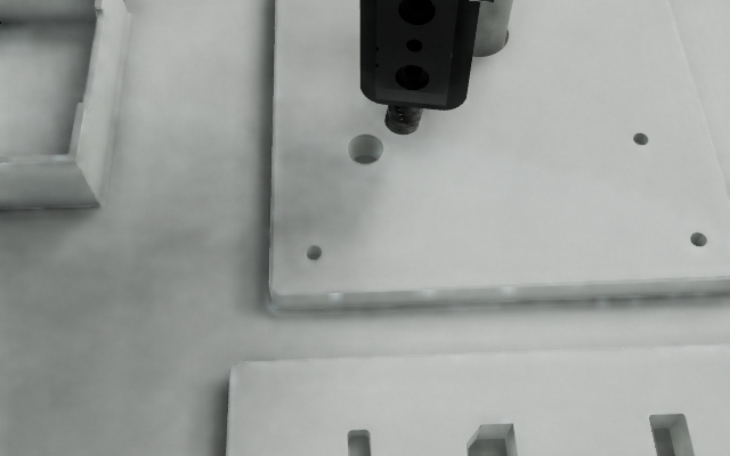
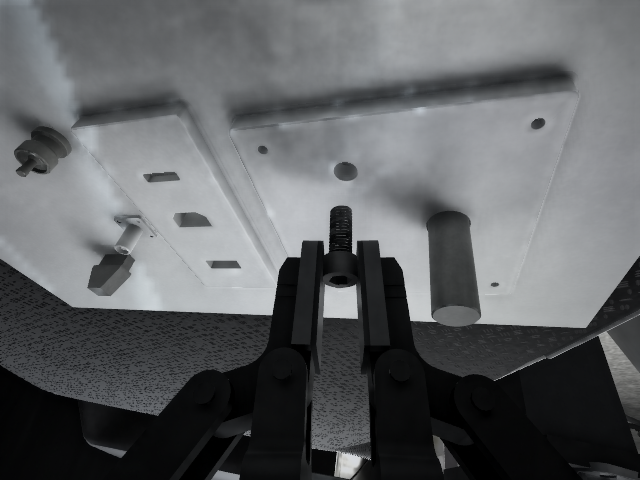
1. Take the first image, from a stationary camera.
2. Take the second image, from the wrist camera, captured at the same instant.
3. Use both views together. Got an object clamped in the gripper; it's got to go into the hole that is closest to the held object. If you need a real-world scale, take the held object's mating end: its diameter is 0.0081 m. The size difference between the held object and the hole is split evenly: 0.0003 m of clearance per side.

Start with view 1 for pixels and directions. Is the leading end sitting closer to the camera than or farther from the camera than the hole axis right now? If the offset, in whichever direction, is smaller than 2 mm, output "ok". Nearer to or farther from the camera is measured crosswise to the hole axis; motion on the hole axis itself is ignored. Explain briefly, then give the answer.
View 1: leading end at (401, 123), hole at (365, 148)
View 2: leading end at (341, 211), hole at (345, 172)
Let g be the gap along the axis, d the offset away from view 1's camera, and s the offset to the right in view 1
s ≈ 8.7 mm
In view 1 it looks 6.0 mm out along the axis: 0.58 g + 0.81 d - 0.03 s = 6.0
In view 2 it looks 14.6 mm out along the axis: 0.66 g - 0.17 d + 0.73 s = 14.6
Solving: g = 12.2 mm, d = -1.0 mm
=> ok
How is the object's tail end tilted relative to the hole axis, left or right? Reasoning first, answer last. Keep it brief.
Leading end at (401, 123)
10 mm back along its center line: (409, 93)
If it were straight, that would be at (403, 96)
The difference has a component of 6.0 px right
At about 4.42 px/mm, that's 6.0 / 4.42 = 1.4 mm
Its tail end leans asin(1.4 / 10) = 8° that way, so its leading end points left
=> Right
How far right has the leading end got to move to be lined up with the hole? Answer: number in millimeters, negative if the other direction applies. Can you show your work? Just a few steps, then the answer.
Leading end at (401, 123), hole at (365, 148)
Gap along the axis ≈ 12.2 mm
Pushed straight in, it lands at (399, 153)
Its miss has a component of 34.6 px right
Scale that way ≈ 4.0 px/mm
Offset = 34.6 / 4.0 = 8.6 mm
=> -8.6
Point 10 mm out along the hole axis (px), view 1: (365, 124)
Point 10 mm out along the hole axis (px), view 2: (342, 190)
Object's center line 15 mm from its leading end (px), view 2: (340, 246)
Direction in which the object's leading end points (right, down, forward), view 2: [0.04, -0.85, 0.52]
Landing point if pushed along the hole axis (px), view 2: (344, 189)
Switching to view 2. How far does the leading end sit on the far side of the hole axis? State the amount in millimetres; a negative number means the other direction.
8.7
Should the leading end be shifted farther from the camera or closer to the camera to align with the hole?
Closer
